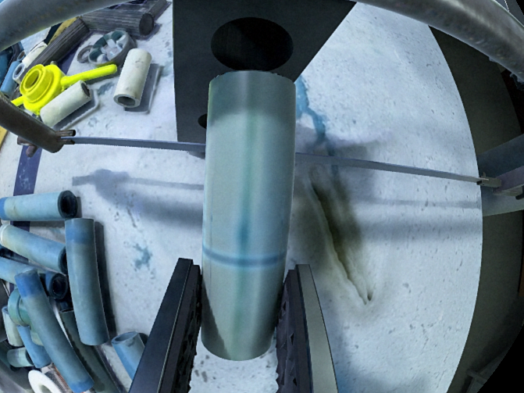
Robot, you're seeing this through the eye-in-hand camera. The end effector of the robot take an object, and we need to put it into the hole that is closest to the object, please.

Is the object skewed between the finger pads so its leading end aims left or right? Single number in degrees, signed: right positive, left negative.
0
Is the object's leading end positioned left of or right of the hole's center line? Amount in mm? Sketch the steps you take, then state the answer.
Leading end at (252, 85), hole at (252, 48)
Gap along the axis ≈ 14.6 mm
Pushed straight in, it lands at (253, 48)
Its miss has a component of 1.4 px right
Scale that way ≈ 3.2 px/mm
Offset = 1.4 / 3.2 = 0.4 mm
=> right, 0.4 mm
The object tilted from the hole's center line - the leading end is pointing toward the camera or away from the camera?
toward
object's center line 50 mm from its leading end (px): (243, 261)
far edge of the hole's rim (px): (251, 72)
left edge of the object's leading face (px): (210, 85)
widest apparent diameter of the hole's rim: 83 px
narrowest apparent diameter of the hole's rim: 55 px
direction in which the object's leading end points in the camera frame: [0.05, -1.00, -0.03]
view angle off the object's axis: 71°
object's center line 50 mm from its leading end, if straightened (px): (242, 276)
